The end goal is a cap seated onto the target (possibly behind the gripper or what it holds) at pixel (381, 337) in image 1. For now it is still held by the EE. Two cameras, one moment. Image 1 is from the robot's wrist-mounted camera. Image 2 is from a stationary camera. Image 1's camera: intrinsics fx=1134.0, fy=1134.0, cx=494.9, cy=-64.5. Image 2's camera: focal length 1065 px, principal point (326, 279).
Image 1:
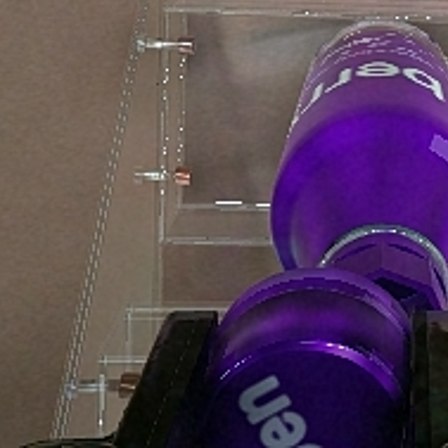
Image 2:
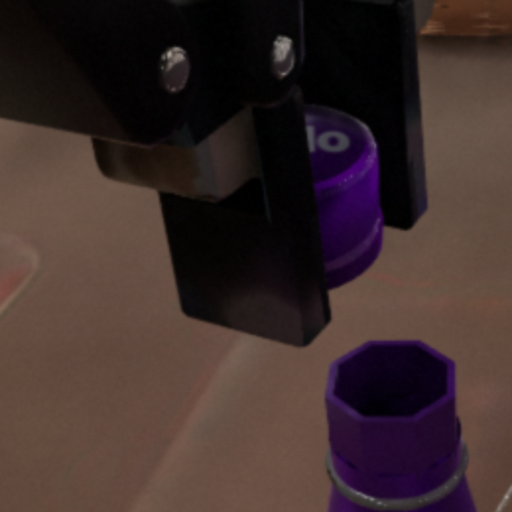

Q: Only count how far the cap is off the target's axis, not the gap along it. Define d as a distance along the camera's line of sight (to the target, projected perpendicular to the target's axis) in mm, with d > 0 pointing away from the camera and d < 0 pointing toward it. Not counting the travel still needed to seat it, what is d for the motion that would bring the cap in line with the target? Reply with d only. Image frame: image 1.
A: 10.7
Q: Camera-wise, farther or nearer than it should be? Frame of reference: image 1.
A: Nearer
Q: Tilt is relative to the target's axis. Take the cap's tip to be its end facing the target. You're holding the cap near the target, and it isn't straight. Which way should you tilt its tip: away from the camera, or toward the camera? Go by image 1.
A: away
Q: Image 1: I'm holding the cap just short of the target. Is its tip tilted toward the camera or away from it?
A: Toward the camera.
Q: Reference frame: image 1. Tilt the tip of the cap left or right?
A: Left
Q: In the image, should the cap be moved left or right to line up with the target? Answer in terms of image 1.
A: Right
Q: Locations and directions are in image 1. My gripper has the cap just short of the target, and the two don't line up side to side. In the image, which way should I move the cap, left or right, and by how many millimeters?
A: Right, 9.8 mm
